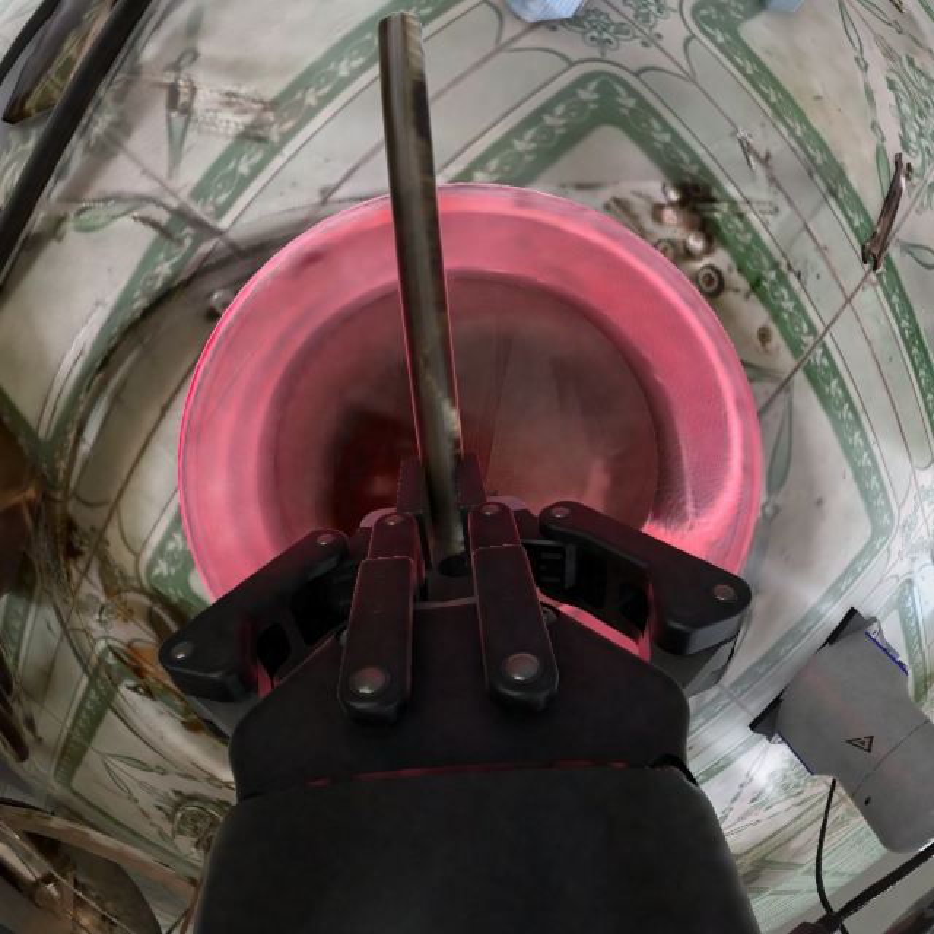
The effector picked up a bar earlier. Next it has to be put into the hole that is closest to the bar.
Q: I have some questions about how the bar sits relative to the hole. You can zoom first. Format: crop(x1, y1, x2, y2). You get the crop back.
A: crop(340, 400, 560, 620)
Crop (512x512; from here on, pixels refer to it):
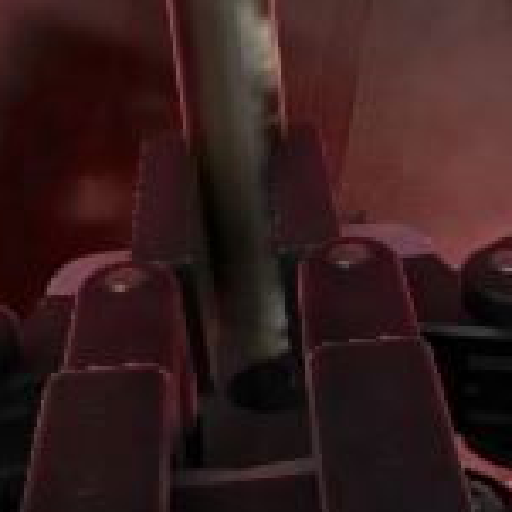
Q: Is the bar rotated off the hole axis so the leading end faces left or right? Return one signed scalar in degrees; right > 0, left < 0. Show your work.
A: Leading end at (261, 349)
50 mm back along its center line: (226, 54)
If it were straight, that would be at (235, 47)
The difference has a component of 9.2 px left
At about 6.85 px/mm, that's 9.2 / 6.85 = 1.3 mm
Its rear end leans asin(1.3 / 50) = 1° that way, so its leading end points right
Final answer: 1
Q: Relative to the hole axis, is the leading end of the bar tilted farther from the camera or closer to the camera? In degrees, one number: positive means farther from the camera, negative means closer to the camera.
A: 4
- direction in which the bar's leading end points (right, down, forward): [0.09, 0.93, 0.37]
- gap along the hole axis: 6.2 mm
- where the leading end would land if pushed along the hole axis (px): (264, 382)
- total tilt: 4 deg
